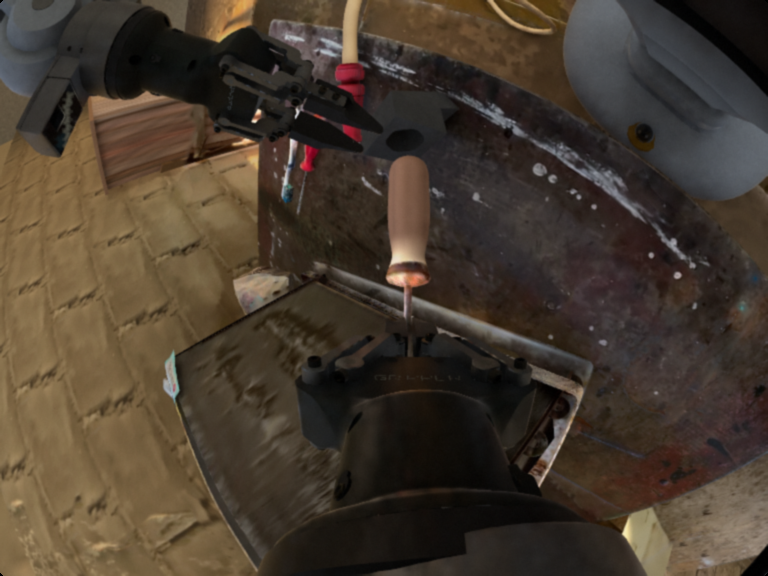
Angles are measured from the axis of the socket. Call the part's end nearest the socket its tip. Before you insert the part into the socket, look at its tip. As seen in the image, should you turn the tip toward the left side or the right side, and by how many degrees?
The left side, 7 degrees
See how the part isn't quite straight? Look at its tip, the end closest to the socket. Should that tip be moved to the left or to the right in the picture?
Left
